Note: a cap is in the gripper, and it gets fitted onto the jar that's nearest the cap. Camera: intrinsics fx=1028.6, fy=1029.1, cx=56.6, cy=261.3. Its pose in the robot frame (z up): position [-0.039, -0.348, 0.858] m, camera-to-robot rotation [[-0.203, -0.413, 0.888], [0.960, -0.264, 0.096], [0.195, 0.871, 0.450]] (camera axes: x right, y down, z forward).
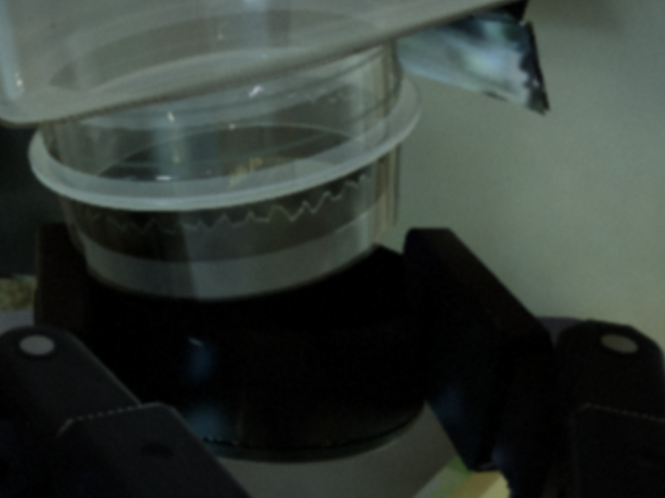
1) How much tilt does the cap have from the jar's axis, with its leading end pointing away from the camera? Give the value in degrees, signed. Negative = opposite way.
10
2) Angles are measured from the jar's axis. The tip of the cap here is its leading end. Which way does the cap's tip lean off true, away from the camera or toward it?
Away
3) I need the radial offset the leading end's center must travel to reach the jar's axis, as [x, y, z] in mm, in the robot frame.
[2.0, -2.1, 0.0]
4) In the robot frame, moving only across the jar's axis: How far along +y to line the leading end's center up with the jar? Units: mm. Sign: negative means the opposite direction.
-2.1
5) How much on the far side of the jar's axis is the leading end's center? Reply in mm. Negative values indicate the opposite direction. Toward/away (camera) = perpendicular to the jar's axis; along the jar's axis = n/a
-1.3
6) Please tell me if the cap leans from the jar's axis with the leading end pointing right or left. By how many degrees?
Right, 12°
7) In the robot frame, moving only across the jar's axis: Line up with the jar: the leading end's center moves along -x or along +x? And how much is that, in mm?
+x, 2.0 mm
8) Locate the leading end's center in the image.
(254, 267)
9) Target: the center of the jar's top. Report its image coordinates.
(230, 219)
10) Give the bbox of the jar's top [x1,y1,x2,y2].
[75, 153, 397, 302]
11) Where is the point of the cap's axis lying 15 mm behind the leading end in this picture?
(246, 356)
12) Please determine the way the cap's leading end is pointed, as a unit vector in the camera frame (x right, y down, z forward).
[0.02, -0.95, -0.32]
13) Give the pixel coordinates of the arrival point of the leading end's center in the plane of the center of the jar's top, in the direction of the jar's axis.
(248, 220)
